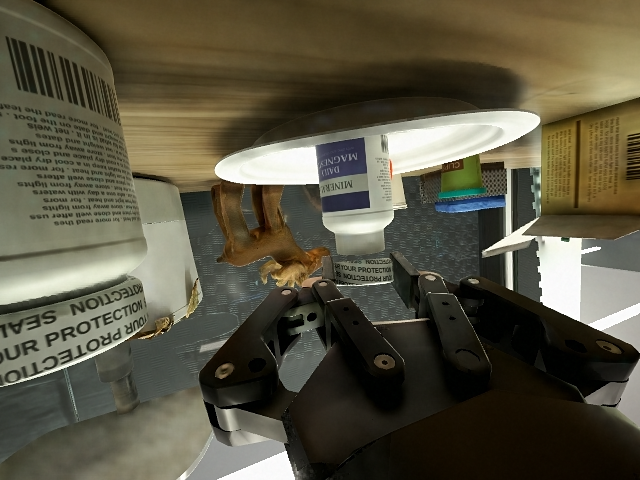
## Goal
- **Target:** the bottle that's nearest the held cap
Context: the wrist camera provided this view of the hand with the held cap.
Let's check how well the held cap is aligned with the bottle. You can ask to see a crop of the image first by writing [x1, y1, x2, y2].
[320, 200, 420, 300]
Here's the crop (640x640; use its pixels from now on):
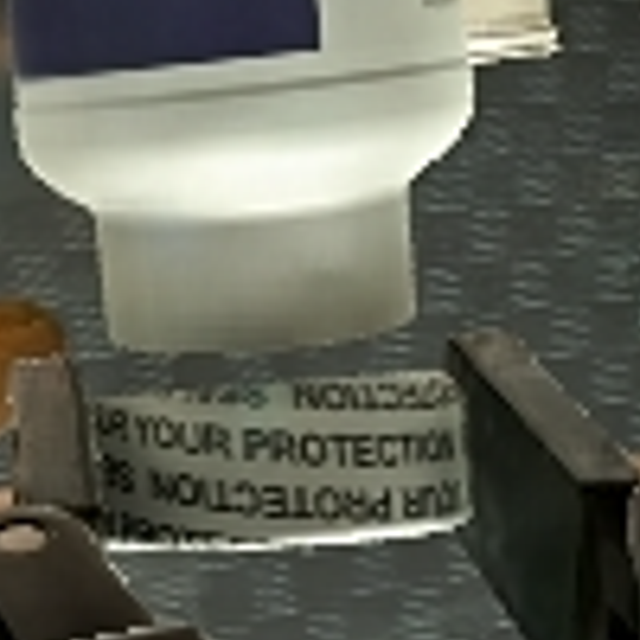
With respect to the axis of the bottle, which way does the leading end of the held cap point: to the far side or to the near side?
Far side
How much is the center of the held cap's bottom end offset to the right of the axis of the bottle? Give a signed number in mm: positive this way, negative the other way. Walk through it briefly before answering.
Leading end at [265, 386], bottle at [259, 323]
Gap along the axis ≈ 6.6 mm
Pushed straight on, it lands at [260, 324]
Its miss has a component of 0.3 px right
Scale that way ≈ 9.62 px/mm
Offset = 0.3 / 9.62 = 0.0 mm
Answer: 0.0
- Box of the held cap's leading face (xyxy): [82, 370, 454, 400]
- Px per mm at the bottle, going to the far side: 1.7
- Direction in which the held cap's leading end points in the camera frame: [-0.08, -0.99, 0.11]
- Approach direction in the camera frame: [-0.11, -0.99, -0.12]
